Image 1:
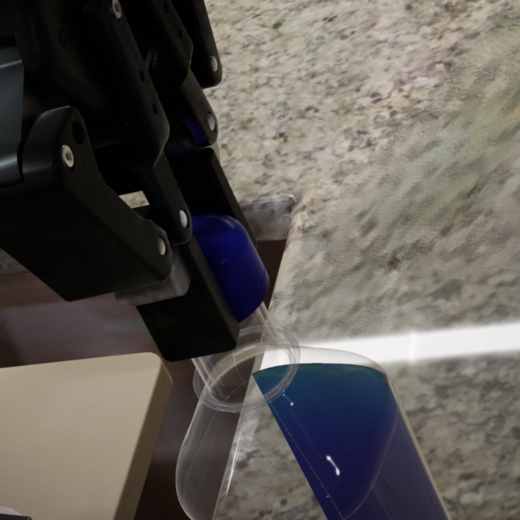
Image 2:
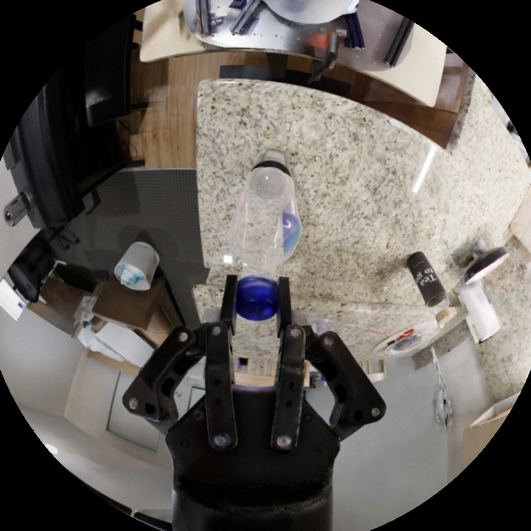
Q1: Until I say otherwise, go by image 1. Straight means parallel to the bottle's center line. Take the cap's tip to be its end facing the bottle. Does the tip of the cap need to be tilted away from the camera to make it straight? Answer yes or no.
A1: yes
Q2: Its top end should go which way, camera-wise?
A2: Toward the camera.
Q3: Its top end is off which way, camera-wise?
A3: Away from the camera.
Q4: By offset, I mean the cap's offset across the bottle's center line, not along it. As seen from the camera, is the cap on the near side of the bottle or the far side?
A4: near
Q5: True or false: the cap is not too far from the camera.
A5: True
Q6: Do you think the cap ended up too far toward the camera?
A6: Yes
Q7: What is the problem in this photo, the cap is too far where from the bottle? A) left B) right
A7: B
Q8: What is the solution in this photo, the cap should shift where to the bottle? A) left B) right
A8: A
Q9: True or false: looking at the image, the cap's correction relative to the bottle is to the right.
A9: False
